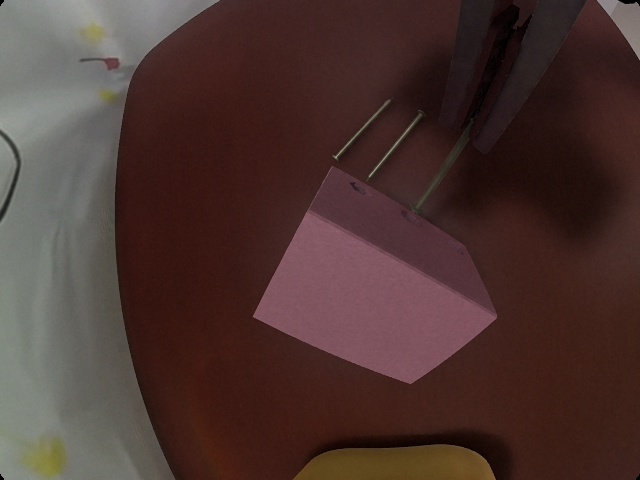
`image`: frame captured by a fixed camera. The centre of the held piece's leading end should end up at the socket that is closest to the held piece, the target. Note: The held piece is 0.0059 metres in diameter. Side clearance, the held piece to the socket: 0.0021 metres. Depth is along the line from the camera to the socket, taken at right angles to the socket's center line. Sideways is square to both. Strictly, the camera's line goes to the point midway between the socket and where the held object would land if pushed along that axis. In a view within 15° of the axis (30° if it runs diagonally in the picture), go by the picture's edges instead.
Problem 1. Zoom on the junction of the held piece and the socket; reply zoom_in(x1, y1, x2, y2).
zoom_in(370, 150, 470, 250)
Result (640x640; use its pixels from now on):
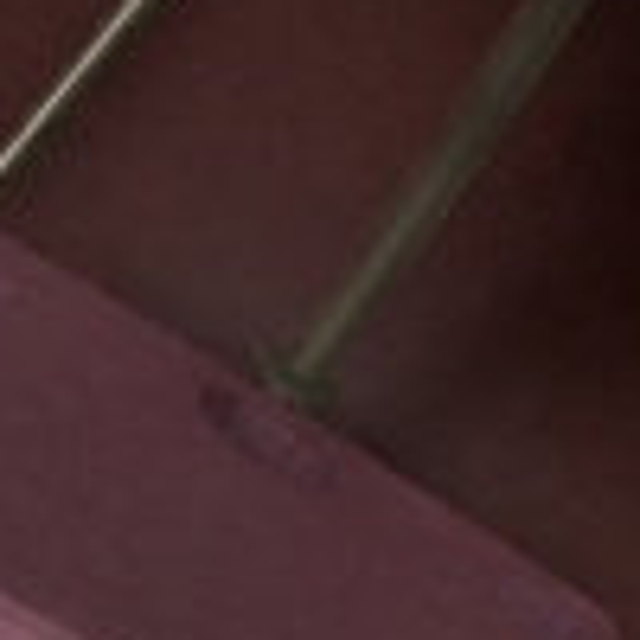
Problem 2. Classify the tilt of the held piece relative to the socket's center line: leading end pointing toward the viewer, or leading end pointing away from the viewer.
away
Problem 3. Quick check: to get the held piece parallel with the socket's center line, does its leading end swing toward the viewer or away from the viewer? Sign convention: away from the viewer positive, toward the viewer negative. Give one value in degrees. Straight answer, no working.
-11
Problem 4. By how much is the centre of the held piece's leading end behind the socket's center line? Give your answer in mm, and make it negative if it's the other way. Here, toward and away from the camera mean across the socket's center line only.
1.7
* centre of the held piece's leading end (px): (294, 382)
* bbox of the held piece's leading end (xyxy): [253, 348, 335, 416]
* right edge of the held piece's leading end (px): (334, 412)
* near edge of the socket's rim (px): (252, 461)
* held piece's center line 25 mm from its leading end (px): (525, 49)
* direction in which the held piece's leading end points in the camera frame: [-0.34, 0.67, 0.66]
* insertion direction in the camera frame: [-0.44, 0.73, 0.52]
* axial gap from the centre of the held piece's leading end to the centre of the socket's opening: 3.6 mm
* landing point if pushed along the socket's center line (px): (261, 427)
